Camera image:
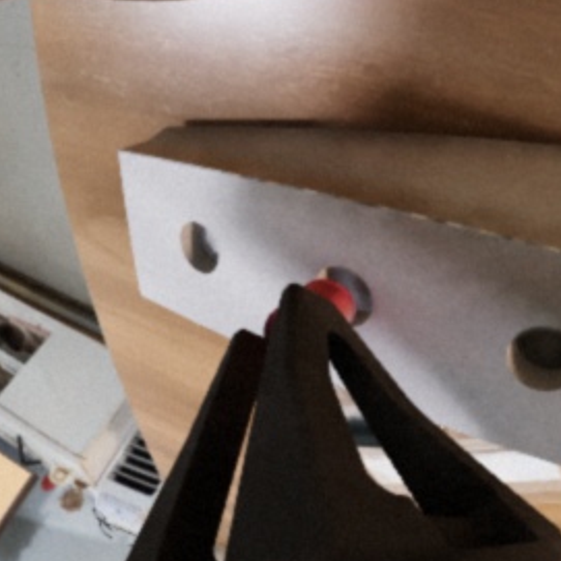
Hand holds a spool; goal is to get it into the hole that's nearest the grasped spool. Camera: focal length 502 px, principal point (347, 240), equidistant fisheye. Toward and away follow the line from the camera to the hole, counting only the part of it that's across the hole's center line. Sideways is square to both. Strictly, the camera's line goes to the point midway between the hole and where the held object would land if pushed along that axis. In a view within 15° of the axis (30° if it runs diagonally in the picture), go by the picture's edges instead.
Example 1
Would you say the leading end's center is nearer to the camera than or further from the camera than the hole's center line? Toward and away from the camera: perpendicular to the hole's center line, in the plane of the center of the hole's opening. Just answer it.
further
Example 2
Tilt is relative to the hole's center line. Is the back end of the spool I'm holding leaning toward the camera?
Yes.
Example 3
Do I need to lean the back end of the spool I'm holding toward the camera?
No.
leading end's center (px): (325, 307)
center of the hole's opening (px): (342, 297)
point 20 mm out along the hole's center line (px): (302, 330)
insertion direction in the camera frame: [0.51, -0.35, 0.79]
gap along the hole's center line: 5.1 mm
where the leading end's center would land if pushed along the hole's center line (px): (335, 299)
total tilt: 18.5 deg
